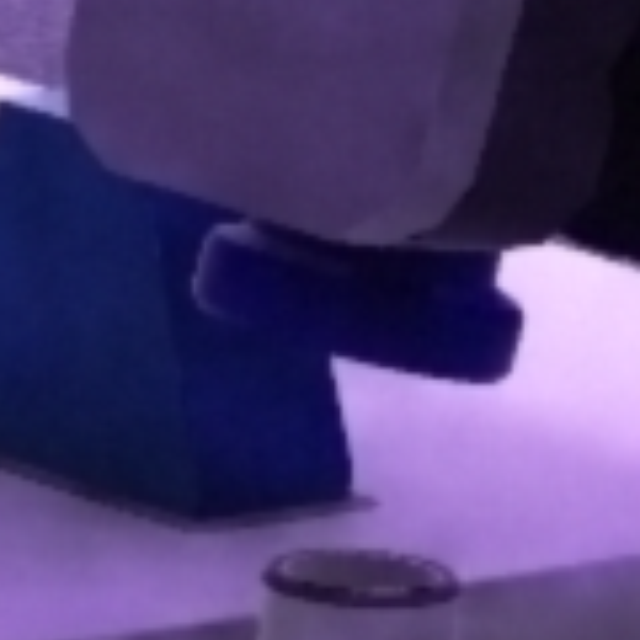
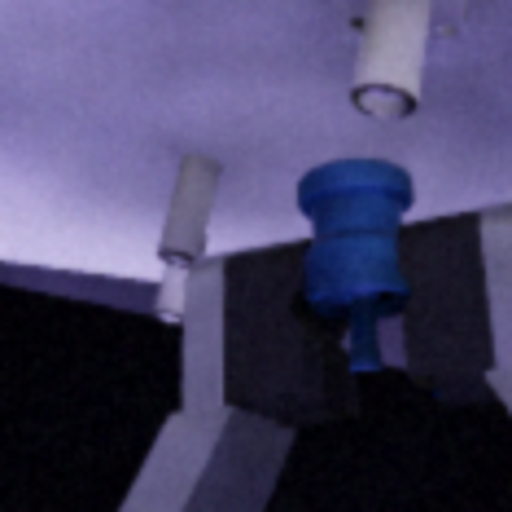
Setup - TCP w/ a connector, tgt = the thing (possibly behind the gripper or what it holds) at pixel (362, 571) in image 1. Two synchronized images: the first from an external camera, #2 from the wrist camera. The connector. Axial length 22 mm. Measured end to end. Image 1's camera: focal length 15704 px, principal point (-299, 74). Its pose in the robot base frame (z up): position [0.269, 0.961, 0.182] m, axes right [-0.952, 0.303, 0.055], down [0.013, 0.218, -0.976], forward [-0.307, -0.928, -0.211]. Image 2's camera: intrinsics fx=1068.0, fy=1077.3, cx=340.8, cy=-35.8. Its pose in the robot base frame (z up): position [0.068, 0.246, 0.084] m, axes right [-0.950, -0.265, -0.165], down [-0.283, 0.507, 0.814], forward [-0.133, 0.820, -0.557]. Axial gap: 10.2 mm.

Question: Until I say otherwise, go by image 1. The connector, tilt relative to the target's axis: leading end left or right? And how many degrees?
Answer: 10° left
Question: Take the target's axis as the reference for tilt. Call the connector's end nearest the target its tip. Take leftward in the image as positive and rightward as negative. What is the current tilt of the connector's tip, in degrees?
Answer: 10°
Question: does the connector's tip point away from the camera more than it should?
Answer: no
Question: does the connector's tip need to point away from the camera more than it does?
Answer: yes
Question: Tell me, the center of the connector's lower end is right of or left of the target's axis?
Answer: Left
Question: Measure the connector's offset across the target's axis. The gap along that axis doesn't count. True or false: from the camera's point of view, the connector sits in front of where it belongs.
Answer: True
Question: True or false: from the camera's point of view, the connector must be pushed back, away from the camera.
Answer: True
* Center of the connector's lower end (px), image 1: (348, 342)
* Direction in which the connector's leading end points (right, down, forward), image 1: [-0.24, 0.96, 0.10]
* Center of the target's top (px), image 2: (383, 103)
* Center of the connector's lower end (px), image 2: (354, 180)
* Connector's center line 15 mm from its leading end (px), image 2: (362, 308)
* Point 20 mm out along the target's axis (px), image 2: (358, 261)
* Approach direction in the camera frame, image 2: [0.16, -0.81, 0.56]
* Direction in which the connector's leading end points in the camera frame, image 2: [-0.05, -0.83, 0.55]
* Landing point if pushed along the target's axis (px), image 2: (367, 104)
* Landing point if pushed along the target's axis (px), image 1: (333, 578)
